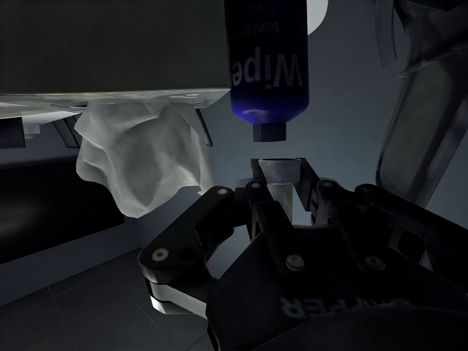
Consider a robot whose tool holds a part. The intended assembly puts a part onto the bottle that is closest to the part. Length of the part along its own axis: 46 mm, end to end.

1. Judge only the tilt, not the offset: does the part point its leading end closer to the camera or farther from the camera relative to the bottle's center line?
farther
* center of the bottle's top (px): x=270, y=140
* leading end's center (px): x=279, y=159
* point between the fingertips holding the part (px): x=276, y=169
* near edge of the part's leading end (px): x=279, y=160
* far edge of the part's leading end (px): x=278, y=158
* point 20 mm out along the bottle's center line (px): x=270, y=169
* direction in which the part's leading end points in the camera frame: [-0.02, -0.99, -0.12]
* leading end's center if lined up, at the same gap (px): x=270, y=159
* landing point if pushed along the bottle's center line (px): x=279, y=140
